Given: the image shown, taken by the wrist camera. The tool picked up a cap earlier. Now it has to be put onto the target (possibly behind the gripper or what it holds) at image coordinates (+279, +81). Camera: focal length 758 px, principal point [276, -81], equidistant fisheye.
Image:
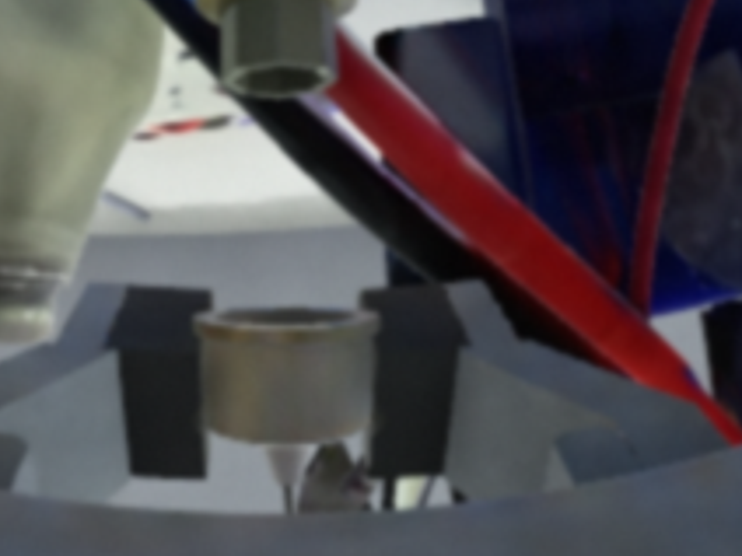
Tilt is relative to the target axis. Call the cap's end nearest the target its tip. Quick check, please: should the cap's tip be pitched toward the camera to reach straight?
No
